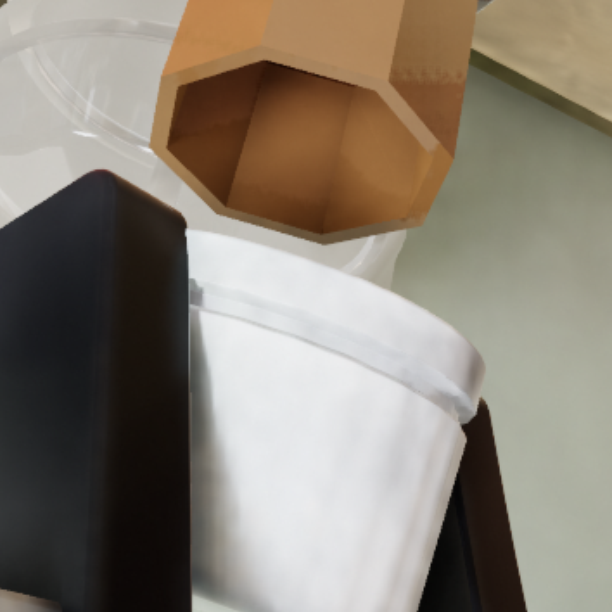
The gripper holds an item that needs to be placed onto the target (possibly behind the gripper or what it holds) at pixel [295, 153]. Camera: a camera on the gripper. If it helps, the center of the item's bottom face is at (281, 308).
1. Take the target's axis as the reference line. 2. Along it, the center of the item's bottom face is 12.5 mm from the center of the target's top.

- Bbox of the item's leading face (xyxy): [87, 221, 487, 384]

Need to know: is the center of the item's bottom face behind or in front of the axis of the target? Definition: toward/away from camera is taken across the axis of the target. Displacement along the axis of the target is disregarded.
Behind

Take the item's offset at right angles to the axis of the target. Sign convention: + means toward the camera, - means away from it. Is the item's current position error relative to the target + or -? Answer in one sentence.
The error is -.
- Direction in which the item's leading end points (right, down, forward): [0.31, -0.85, 0.42]
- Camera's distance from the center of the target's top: 10.2 cm

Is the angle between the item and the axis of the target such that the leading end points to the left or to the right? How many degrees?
Right, 3°

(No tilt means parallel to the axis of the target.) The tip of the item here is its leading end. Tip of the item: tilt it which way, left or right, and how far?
3° to the left

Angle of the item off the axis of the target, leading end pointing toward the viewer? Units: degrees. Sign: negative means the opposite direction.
+16
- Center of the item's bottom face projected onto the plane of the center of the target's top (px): (314, 170)
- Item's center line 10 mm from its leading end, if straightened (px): (250, 438)
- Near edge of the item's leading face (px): (293, 251)
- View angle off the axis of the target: 54°
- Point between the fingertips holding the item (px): (212, 339)
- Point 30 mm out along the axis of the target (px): (199, 532)
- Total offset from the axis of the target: 2 mm
